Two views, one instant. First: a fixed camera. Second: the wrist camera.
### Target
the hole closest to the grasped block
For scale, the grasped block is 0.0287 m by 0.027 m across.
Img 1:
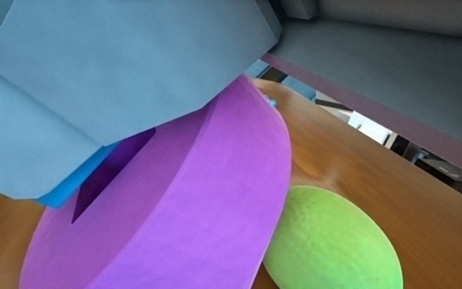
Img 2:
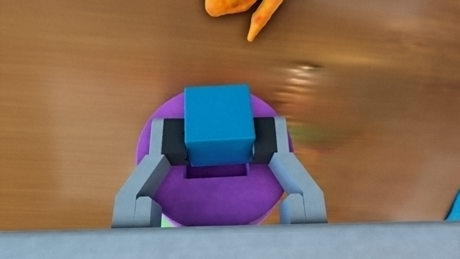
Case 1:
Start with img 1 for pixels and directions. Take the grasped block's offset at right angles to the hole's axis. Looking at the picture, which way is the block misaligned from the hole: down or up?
Down
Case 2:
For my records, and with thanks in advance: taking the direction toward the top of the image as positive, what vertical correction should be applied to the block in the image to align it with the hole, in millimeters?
+1.7 mm
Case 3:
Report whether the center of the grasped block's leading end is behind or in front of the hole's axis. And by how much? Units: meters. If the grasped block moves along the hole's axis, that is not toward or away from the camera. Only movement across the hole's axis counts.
0.0032 m behind
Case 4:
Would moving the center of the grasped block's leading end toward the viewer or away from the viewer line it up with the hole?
Toward
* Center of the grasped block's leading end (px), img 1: (98, 144)
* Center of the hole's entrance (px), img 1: (114, 147)
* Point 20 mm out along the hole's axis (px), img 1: (39, 103)
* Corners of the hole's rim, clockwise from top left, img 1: (146, 90), (156, 132), (70, 225), (87, 156)
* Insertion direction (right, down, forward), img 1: [0.64, 0.53, 0.56]
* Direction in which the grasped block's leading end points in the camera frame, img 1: [0.62, 0.54, 0.57]
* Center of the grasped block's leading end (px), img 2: (219, 140)
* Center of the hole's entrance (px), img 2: (215, 148)
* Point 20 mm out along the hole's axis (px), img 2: (214, 129)
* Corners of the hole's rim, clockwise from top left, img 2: (184, 123), (244, 121), (249, 175), (183, 178)
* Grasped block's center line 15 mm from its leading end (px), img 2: (219, 126)
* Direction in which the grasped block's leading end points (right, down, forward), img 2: [-0.02, 0.46, 0.89]
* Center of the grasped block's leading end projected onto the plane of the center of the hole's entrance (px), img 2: (219, 143)
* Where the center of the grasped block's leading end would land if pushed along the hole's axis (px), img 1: (108, 150)
